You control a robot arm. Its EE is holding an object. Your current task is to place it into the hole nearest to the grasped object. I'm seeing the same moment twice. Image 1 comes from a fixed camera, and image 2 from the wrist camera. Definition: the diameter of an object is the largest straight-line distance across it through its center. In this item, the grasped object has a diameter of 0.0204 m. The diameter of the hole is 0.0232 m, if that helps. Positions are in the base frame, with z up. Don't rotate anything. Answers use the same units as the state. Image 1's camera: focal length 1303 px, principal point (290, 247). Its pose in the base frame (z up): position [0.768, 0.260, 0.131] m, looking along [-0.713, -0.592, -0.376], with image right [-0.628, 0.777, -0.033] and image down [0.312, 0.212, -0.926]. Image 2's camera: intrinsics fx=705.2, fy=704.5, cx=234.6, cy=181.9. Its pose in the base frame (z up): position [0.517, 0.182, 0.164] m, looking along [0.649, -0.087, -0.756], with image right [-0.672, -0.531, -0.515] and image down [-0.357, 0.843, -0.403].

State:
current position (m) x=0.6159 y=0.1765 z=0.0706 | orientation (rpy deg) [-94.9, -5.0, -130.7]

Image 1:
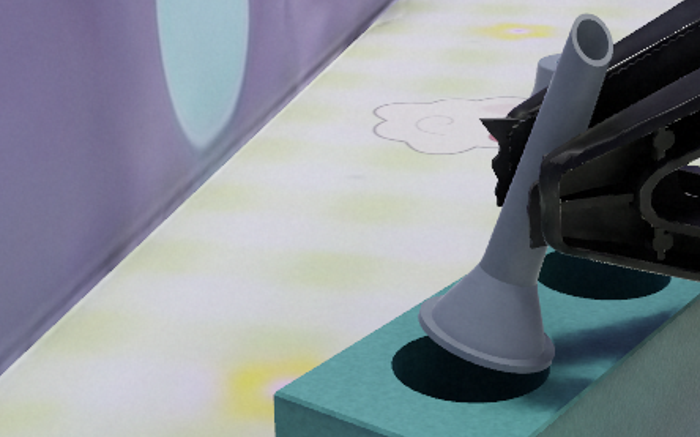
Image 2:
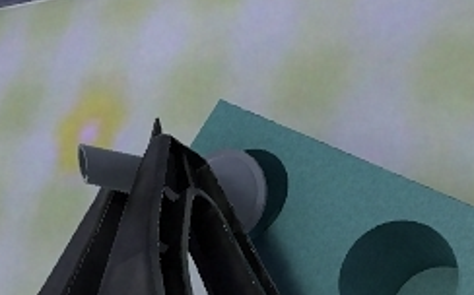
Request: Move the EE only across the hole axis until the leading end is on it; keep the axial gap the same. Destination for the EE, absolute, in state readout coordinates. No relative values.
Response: x=0.6163 y=0.1743 z=0.0706
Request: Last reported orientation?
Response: [-94.9, -5.0, -130.7]
